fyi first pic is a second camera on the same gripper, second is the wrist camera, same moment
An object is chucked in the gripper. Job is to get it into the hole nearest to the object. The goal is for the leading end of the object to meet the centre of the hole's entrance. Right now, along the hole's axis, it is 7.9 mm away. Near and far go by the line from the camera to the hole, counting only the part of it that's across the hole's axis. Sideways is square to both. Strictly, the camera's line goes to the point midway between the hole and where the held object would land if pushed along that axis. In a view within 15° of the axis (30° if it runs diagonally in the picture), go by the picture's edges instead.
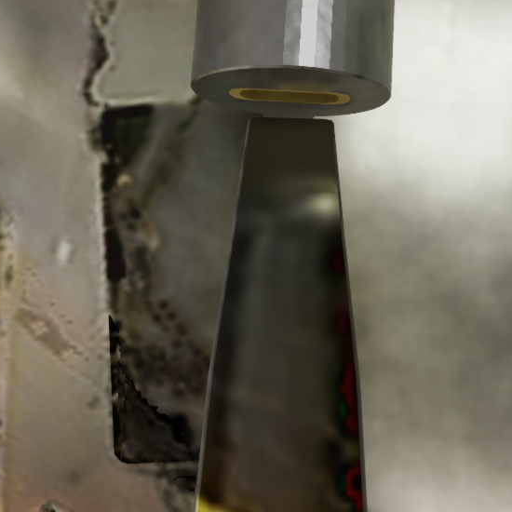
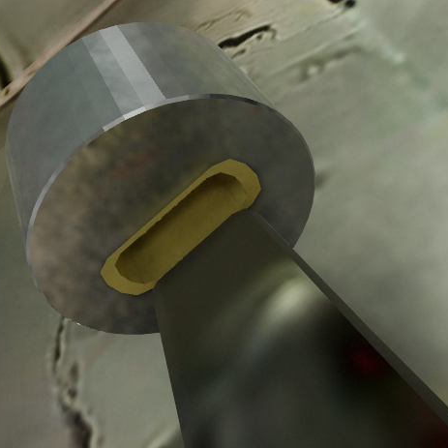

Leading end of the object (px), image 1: (290, 123)
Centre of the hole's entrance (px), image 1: (289, 96)
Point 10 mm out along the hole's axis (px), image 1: (287, 127)
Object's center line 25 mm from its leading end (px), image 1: (288, 198)
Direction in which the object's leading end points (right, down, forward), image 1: [0.05, -0.96, 0.27]
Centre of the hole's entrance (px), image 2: (181, 230)
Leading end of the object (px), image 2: (209, 261)
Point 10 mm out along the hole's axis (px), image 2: (198, 263)
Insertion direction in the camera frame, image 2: [-0.33, -0.56, 0.76]
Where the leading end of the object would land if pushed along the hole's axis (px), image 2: (196, 236)
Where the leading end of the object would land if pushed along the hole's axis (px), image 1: (292, 99)

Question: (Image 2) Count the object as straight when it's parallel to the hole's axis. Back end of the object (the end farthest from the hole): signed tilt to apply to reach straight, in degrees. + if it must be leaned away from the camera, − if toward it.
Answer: 9°

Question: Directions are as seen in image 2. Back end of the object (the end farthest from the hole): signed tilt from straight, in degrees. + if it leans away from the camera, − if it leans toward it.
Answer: -9°

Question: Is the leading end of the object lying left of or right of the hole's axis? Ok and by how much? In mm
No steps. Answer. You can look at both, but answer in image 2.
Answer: 2.2 mm right

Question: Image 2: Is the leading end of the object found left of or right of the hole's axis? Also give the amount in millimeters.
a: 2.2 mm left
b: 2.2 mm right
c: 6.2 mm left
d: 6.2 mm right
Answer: b

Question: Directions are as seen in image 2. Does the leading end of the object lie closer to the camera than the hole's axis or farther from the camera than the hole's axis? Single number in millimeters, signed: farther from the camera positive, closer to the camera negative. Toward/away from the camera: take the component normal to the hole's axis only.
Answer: 3.6

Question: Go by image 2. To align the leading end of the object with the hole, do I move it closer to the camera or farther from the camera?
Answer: Closer

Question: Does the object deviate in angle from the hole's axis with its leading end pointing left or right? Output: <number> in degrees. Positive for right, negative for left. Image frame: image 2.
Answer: 1

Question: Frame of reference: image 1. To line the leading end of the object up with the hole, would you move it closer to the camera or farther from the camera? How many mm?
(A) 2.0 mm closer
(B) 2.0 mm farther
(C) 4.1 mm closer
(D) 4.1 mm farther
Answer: C

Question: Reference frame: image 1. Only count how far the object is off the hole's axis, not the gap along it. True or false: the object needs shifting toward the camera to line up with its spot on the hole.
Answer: True

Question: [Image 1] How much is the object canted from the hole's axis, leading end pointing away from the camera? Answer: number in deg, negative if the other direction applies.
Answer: 9

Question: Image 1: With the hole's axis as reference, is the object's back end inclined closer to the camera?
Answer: Yes
